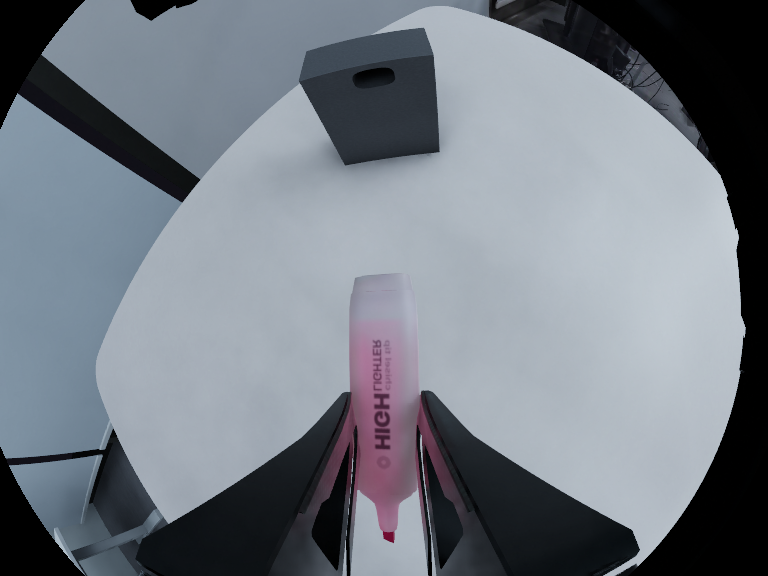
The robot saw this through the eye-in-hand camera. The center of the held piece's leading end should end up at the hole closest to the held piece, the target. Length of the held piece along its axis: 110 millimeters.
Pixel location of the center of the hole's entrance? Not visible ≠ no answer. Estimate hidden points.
(373, 78)
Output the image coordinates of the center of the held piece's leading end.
(382, 276)
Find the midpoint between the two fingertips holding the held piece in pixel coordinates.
(385, 407)
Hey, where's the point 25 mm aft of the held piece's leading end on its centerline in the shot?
(384, 346)
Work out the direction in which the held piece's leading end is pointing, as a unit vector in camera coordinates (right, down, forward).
[-0.02, -0.98, 0.17]
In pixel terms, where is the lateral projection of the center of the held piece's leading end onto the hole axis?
(384, 284)
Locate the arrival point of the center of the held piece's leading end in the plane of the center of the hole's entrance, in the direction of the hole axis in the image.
(372, 62)
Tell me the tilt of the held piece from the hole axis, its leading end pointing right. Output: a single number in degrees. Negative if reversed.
2
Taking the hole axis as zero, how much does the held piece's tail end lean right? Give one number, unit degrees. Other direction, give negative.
-2
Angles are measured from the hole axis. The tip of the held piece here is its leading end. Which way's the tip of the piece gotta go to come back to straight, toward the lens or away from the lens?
Away
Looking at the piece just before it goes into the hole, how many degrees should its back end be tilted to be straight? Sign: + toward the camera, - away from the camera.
+2°
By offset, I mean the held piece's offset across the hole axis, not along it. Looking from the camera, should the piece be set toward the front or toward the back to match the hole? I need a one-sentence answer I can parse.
It should be set toward the back.
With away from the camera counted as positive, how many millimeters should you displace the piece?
13.0 mm
